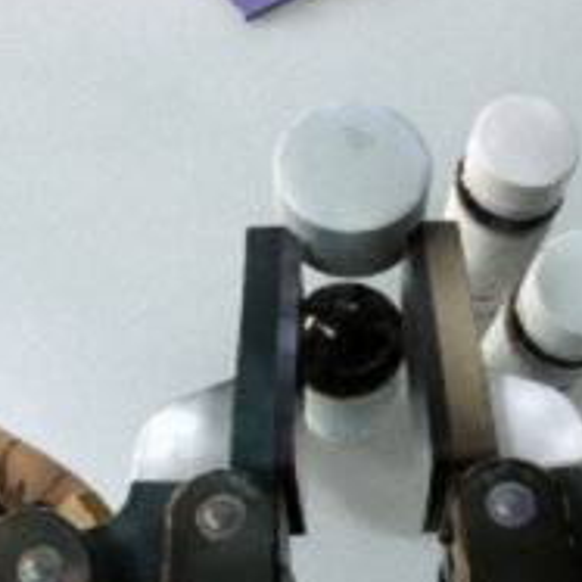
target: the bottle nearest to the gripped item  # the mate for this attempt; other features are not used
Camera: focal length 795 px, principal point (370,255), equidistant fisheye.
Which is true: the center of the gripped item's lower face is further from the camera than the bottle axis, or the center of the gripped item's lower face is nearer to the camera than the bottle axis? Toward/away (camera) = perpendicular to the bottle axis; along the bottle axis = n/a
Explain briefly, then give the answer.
Bottom at (351,212), bottle at (346,324)
Gap along the axis ≈ 31.5 mm
Pushed straight on, it lands at (350,287)
Its miss has a component of 37.0 px further from the camera
Scale that way ≈ 5.23 px/mm
Offset = 37.0 / 5.23 = 7.1 mm
=> Further
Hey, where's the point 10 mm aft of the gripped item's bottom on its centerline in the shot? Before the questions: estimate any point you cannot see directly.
(351,176)
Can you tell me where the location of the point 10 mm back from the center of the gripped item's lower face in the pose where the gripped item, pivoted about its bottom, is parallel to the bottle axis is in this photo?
(351,180)
